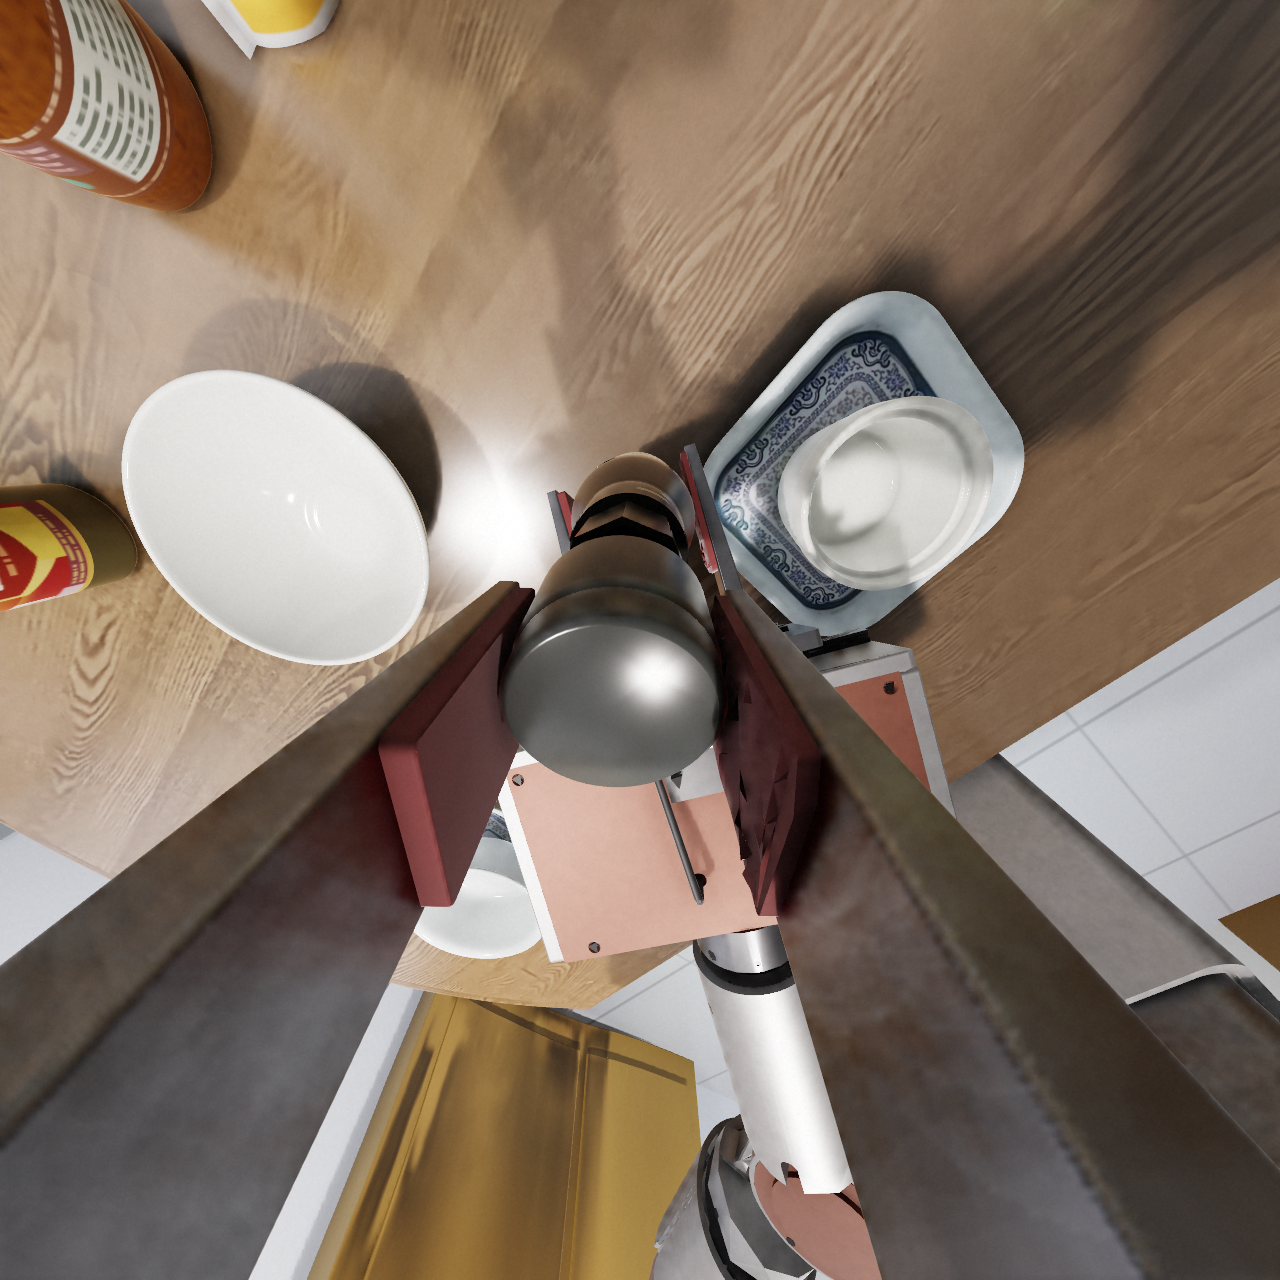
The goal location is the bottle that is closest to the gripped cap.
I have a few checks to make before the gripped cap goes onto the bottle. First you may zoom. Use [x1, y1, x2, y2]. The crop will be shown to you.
[410, 420, 750, 760]
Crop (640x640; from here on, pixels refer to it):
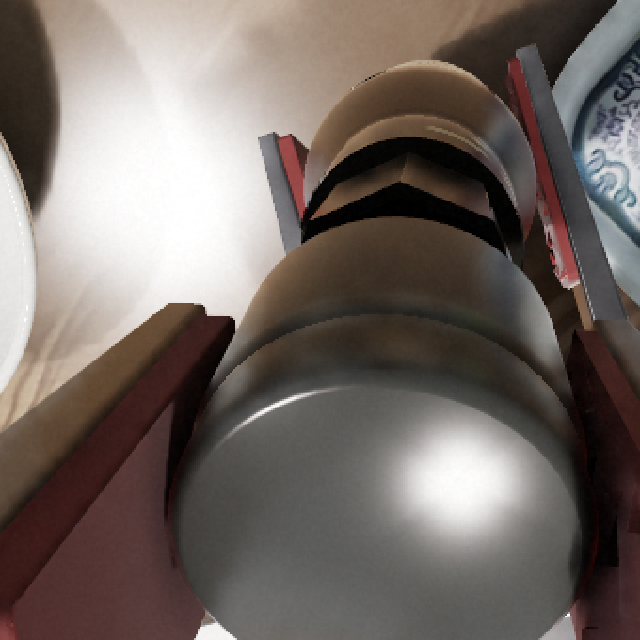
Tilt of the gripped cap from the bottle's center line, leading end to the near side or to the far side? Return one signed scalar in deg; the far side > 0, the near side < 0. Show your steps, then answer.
Leading end at (399, 372)
20 mm back along its center line: (388, 497)
If it were straight, that would be at (386, 472)
The difference has a component of 26.2 px to the far side
At about 11.43 px/mm, that's 26.2 / 11.43 = 2.3 mm
Its tail end leans asin(2.3 / 20) = 7° that way, so its leading end points to the near side
Final answer: -7
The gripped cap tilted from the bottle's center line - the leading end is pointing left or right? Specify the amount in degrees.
Left, 1°
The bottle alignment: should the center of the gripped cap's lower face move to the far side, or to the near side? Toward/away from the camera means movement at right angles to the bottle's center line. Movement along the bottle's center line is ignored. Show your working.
Leading end at (399, 372), bottle at (403, 309)
Gap along the axis ≈ 7.0 mm
Pushed straight on, it lands at (402, 348)
Its miss has a component of 39.0 px to the far side
Scale that way ≈ 9.03 px/mm
Offset = 39.0 / 9.03 = 4.3 mm
Final answer: Near side
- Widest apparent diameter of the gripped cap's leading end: 319 px
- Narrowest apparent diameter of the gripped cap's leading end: 279 px
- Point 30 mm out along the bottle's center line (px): (385, 438)
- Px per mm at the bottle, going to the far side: 9.2
